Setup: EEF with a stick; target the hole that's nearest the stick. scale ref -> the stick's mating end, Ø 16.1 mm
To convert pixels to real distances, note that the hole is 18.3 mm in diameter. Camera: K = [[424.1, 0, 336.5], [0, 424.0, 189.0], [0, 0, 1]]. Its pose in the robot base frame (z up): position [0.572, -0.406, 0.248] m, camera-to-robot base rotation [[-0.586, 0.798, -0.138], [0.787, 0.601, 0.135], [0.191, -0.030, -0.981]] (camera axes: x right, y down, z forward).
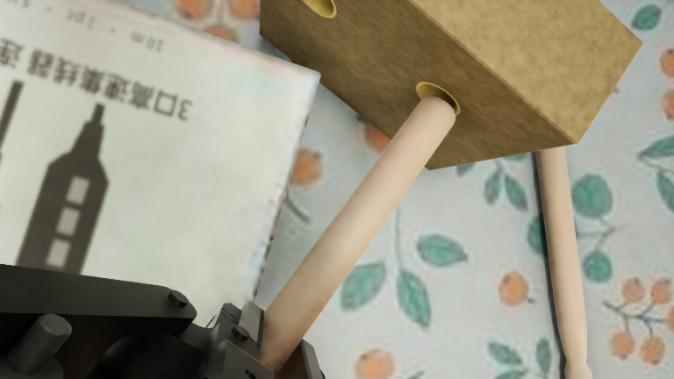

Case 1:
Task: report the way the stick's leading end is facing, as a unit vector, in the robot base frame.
[-1.00, 0.02, -0.07]
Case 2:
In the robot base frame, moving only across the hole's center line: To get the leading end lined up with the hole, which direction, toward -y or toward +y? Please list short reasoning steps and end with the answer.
Move to the right ≈ -2.9 mm, along [0.00, 0.98, 0.21]
Move away from the viewer ≈ 2.3 mm, along [0.00, 0.21, -0.98]
y: -2.9 × 0.98 + 2.3 × 0.21 = -2.4 mm
Answer: -y
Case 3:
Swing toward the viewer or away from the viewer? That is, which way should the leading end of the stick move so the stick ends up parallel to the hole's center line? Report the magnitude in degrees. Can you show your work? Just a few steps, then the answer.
If it were straight, the stick would be seen about 65° from end-on
It's seen about 61° from end-on
Its back end leans 65 - 61 = 4° toward the viewer, so its leading end points away from the viewer
Answer: toward, 4°
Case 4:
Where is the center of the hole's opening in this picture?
x=437, y=99
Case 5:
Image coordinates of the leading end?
x=442, y=105
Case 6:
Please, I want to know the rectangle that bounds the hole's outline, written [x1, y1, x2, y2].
[418, 84, 457, 114]
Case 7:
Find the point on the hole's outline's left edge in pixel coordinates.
x=419, y=86
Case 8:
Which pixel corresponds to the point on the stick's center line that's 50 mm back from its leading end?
x=371, y=203
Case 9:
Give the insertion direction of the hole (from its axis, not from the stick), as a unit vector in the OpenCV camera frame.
[0.59, -0.80, 0.14]
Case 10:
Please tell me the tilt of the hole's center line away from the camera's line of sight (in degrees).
65°
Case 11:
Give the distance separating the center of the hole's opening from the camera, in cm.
18.2 cm
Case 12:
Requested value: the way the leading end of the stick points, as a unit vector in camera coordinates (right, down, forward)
[0.59, -0.78, 0.21]
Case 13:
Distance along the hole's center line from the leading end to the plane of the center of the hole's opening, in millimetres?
1.8 mm
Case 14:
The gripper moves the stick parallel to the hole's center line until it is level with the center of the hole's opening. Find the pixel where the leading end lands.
x=445, y=101
